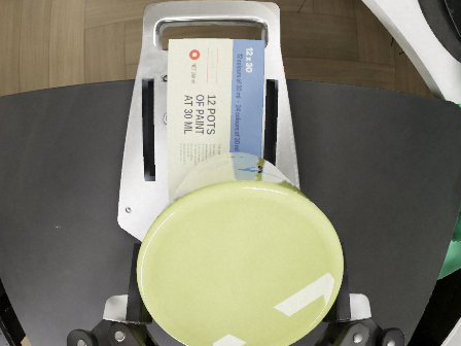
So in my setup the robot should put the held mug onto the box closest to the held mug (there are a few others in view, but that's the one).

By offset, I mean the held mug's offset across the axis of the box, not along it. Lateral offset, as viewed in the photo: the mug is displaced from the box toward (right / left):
Right
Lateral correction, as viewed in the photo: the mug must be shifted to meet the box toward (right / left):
Left
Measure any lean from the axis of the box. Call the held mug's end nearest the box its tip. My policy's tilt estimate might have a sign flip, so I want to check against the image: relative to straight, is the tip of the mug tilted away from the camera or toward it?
The tip is tilted away from the camera.
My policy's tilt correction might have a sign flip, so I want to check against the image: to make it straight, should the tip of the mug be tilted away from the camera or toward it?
The tip should be tilted toward the camera.
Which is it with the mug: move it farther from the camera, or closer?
Move it closer to the camera, 22.3 mm.
